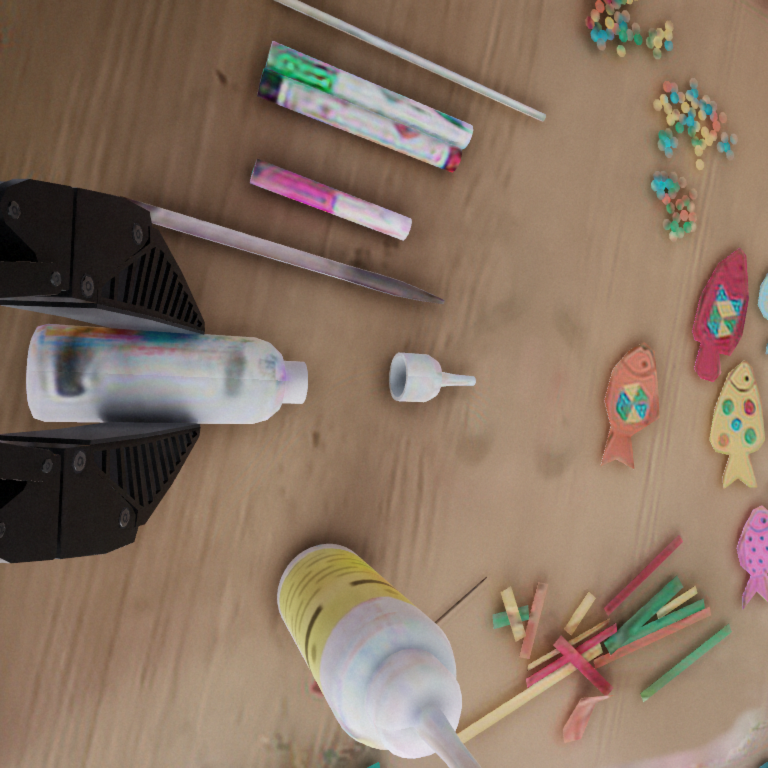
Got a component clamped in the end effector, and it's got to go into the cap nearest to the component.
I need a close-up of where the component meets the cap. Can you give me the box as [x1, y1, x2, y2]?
[50, 200, 470, 620]
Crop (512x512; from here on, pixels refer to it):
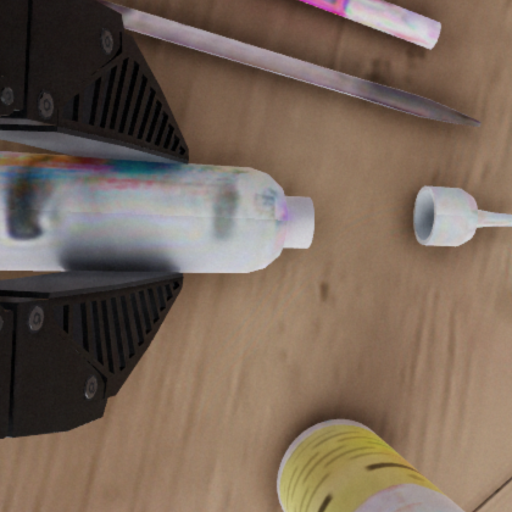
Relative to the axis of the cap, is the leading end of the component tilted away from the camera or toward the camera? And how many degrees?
1° away
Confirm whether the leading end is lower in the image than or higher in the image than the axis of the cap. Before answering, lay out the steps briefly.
Leading end at (307, 222), cap at (424, 215)
Gap along the axis ≈ 41.4 mm
Pushed straight in, it lands at (433, 228)
Its miss has a component of 13.1 px down in the image
Scale that way ≈ 3.04 px/mm
Offset = 13.1 / 3.04 = 4.3 mm
=> Lower
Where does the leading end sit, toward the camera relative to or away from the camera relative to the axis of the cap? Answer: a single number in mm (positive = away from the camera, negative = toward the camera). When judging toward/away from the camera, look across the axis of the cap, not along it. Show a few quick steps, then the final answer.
Leading end at (307, 222), cap at (424, 215)
Gap along the axis ≈ 41.4 mm
Pushed straight in, it lands at (433, 228)
Its miss has a component of 9.6 px toward the camera
Scale that way ≈ 1.19 px/mm
Offset = 9.6 / 1.19 = 8.1 mm
=> -8.1
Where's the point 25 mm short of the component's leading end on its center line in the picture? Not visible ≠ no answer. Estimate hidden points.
(223, 219)
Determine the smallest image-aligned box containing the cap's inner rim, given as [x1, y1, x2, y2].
[414, 190, 434, 240]
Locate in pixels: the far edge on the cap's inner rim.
(414, 215)
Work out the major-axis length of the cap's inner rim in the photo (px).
50
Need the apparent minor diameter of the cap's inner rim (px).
19
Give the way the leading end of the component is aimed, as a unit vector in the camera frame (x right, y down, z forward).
[0.92, 0.04, 0.38]
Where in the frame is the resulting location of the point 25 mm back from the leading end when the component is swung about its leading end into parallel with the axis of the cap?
(223, 218)
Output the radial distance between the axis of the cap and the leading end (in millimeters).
9.1
